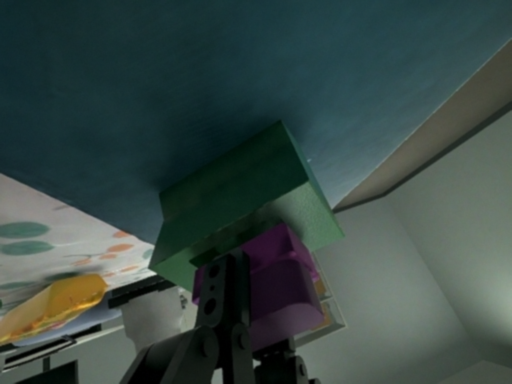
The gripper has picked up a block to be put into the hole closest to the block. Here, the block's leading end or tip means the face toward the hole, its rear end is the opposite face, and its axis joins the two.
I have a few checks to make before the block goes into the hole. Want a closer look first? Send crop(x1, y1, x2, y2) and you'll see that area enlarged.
crop(160, 184, 360, 384)
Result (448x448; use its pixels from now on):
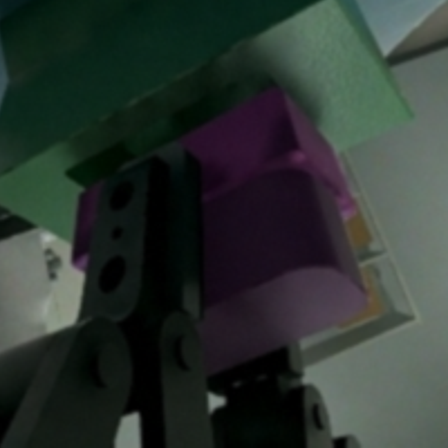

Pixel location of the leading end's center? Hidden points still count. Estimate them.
[206, 172]

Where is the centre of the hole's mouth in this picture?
[192, 155]

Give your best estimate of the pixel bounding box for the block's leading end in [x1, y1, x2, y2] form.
[74, 83, 336, 242]

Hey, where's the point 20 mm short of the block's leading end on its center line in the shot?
[214, 242]

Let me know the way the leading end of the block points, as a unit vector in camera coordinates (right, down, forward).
[-0.11, -0.59, 0.80]

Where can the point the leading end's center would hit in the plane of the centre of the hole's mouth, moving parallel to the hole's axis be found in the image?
[204, 152]

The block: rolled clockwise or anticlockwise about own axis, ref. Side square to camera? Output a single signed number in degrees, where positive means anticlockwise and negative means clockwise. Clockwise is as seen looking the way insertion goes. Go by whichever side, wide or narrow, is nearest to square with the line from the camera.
+30.2

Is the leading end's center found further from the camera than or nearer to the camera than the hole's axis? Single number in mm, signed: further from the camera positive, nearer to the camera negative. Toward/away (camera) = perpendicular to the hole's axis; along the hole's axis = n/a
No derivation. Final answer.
-0.8

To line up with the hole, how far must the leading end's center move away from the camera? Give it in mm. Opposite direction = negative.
+0.8

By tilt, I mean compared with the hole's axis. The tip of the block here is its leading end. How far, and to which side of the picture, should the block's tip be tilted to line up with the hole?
1.8° to the right
